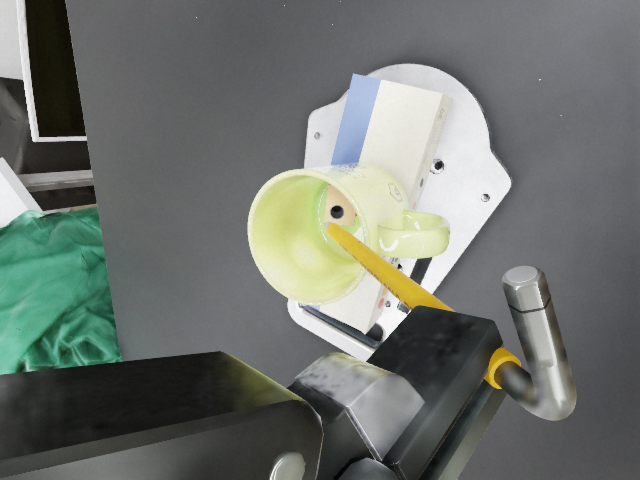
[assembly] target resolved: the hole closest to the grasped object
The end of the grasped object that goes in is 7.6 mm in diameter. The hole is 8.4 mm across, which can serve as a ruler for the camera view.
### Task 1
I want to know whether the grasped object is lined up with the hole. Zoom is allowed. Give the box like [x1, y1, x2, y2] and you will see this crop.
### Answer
[280, 170, 380, 270]
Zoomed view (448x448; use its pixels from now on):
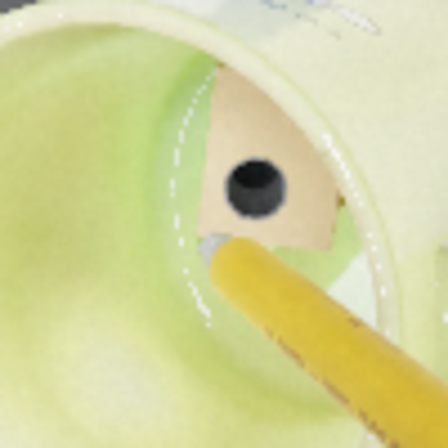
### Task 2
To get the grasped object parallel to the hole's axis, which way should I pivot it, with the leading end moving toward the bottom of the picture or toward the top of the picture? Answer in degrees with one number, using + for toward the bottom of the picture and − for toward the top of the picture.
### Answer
0
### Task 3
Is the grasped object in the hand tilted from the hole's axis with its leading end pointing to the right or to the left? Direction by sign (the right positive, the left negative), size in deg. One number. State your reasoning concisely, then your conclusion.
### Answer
Leading end at (215, 248)
50 mm back along its center line: (349, 359)
If it were straight, that would be at (208, 361)
The difference has a component of 142.0 px to the right
At about 10.67 px/mm, that's 142.0 / 10.67 = 13.3 mm
Its rear end leans asin(13.3 / 50) = 15° that way, so its leading end points to the left
Answer: -15
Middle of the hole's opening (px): (255, 189)
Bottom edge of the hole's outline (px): (255, 217)
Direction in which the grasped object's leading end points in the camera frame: [-0.23, -0.24, 0.94]
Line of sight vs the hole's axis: 10 degrees
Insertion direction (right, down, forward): [0.03, -0.25, 0.97]
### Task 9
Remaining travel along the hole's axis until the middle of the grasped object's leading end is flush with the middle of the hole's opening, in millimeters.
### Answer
Hard to tell from nearly end-on: roughly 22 to 49 mm. A side view would settle it.
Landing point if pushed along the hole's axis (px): (219, 185)
